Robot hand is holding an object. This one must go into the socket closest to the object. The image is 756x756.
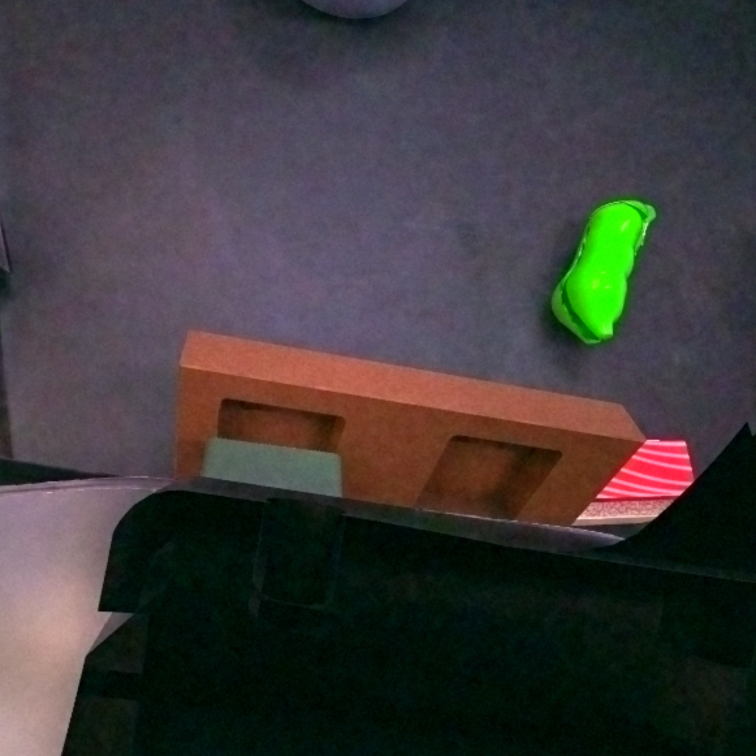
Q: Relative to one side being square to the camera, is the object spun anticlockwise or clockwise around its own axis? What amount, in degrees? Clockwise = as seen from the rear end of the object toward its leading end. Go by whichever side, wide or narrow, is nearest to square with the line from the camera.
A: Clockwise, 4 deg
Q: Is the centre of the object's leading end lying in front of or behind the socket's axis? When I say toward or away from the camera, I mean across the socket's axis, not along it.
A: In front
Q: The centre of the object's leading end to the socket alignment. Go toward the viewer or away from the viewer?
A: Away
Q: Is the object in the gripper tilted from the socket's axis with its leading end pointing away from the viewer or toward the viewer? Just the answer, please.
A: Toward
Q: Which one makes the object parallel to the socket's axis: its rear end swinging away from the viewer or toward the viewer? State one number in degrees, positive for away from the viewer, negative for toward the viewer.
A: -6
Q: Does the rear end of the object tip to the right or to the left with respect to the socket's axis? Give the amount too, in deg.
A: Left, 1 deg
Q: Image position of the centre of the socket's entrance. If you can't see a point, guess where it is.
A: [274, 454]
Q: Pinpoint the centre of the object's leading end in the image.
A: [267, 486]
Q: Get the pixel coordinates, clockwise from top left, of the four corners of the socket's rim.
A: [220, 397], [347, 417], [318, 502], [209, 487]
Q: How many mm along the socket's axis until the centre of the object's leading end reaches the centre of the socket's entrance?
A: 17 mm
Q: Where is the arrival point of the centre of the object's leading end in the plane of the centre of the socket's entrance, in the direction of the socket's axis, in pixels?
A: [269, 450]
